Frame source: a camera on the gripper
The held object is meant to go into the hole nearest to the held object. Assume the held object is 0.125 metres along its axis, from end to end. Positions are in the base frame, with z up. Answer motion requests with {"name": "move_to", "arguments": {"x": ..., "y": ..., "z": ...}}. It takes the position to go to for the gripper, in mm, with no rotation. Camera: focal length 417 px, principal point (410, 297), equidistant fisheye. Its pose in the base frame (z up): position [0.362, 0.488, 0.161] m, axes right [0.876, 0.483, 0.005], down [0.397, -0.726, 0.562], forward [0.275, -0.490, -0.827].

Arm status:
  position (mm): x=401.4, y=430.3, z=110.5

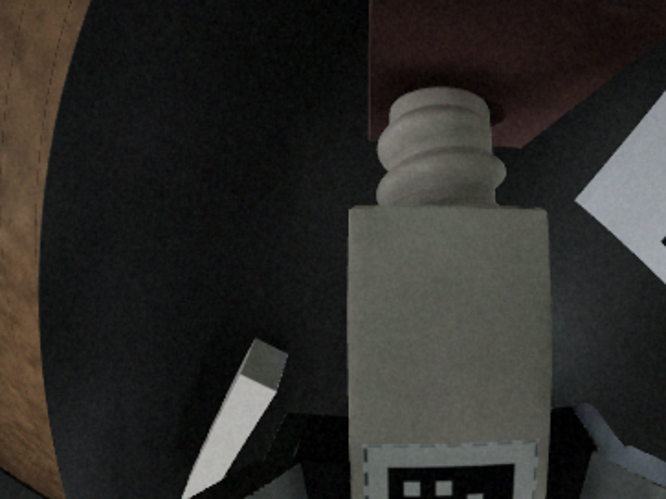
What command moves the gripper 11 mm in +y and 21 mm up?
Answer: {"name": "move_to", "arguments": {"x": 401.4, "y": 441.3, "z": 131.5}}

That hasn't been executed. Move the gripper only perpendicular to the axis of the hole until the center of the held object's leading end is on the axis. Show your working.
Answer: Now at x=401.4, y=430.3, z=110.5
Move by x=6.3, y=-3.2, z=-9.9
x: 401.4 + 6.3 = 407.7
y: 430.3 - 3.2 = 427.1
z: 110.5 - 9.9 = 100.6
=> {"name": "move_to", "arguments": {"x": 407.7, "y": 427.1, "z": 100.6}}
